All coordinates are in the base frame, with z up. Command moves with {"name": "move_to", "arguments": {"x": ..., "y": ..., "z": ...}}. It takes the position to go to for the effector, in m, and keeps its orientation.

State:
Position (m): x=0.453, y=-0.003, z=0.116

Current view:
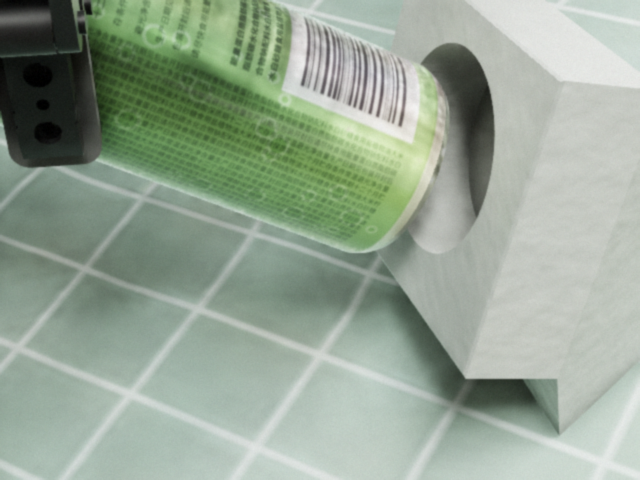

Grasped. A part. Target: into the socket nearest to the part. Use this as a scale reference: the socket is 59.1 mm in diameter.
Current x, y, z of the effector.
x=0.453, y=-0.003, z=0.116
